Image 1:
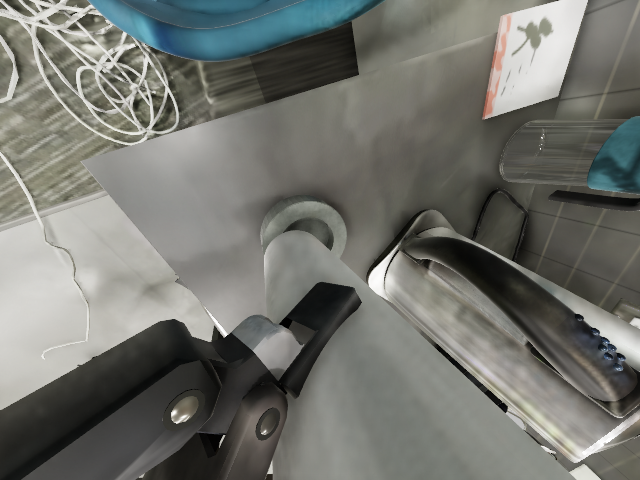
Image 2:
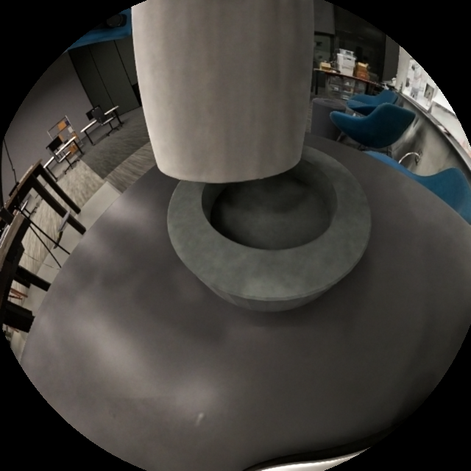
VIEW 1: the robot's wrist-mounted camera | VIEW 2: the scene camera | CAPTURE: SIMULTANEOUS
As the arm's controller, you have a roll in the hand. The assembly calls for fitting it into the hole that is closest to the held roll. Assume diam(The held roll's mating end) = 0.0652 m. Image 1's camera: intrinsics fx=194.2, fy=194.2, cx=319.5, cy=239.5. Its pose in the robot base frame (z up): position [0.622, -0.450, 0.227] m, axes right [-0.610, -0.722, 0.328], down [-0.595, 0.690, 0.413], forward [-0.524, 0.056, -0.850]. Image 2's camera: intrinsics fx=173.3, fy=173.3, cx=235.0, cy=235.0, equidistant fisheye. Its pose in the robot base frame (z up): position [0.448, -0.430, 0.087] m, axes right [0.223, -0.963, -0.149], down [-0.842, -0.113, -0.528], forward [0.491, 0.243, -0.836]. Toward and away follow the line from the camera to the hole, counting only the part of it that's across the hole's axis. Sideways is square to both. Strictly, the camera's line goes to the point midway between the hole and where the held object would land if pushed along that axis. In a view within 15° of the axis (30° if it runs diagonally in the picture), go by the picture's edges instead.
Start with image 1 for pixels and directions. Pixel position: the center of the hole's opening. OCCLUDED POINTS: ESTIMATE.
(307, 244)
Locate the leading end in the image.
(295, 259)
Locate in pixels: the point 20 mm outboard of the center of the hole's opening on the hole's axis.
(312, 252)
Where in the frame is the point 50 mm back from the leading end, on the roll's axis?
(304, 279)
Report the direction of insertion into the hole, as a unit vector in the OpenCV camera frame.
[-0.33, -0.41, 0.85]
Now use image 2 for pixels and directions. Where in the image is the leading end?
(228, 147)
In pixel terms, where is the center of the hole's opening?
(269, 187)
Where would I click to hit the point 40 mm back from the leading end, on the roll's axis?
(223, 61)
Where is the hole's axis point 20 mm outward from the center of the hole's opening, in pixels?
(268, 151)
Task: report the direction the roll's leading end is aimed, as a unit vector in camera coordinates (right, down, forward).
[0.03, 0.65, 0.76]
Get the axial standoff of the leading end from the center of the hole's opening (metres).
0.018 m
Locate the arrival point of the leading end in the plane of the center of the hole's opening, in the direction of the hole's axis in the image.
(234, 176)
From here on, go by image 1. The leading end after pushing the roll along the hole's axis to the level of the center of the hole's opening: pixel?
(291, 251)
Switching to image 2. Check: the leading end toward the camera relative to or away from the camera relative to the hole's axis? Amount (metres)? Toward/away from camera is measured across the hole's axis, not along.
Away, 0.012 m
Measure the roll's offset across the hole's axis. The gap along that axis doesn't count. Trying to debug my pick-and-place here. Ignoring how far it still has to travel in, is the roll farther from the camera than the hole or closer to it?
Farther
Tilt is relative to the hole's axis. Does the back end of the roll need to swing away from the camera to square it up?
No
